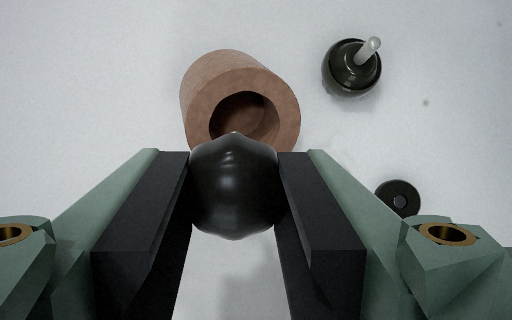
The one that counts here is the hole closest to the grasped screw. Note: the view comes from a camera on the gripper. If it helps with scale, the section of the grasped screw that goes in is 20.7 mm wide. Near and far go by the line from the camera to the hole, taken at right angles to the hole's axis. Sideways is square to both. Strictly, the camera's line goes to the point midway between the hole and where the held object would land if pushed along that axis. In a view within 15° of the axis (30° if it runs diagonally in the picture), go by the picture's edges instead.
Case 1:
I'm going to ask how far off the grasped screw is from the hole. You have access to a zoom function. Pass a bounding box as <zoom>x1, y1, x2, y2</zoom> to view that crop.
<zoom>130, 60, 310, 240</zoom>
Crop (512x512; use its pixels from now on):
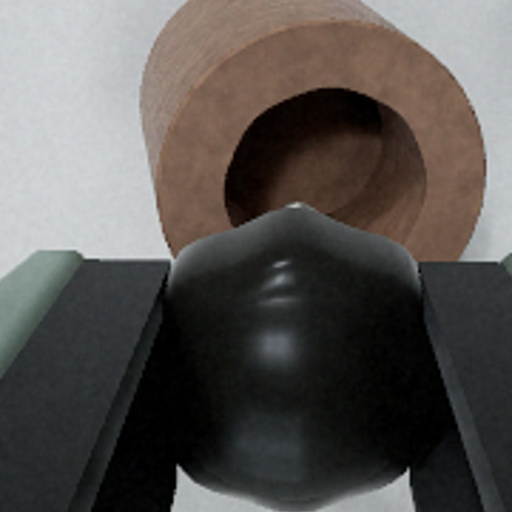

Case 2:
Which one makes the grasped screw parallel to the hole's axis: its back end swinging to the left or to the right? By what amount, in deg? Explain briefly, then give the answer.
Leading end at x=297, y=226
30 mm back along its center line: x=295, y=377
If it were straight, that would be at x=357, y=346
The difference has a component of 70.4 px to the left
At about 11.7 px/mm, that's 70.4 / 11.7 = 6.0 mm
Its back end leans asin(6.0 / 30) = 12° that way, so its leading end points to the right
Answer: Right, 12°
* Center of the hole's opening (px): x=327, y=189
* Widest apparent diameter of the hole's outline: 207 px
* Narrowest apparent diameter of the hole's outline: 190 px
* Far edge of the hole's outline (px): x=372, y=271
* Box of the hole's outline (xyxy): [223, 87, 427, 285]
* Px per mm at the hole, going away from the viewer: 8.2
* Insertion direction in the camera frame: [-0.22, -0.38, 0.90]
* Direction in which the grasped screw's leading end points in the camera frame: [-0.04, -0.48, 0.88]
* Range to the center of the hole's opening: 13.2 cm
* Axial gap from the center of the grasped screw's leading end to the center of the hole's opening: 6.6 mm
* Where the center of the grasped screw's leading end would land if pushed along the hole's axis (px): x=287, y=207
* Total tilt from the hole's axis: 12°
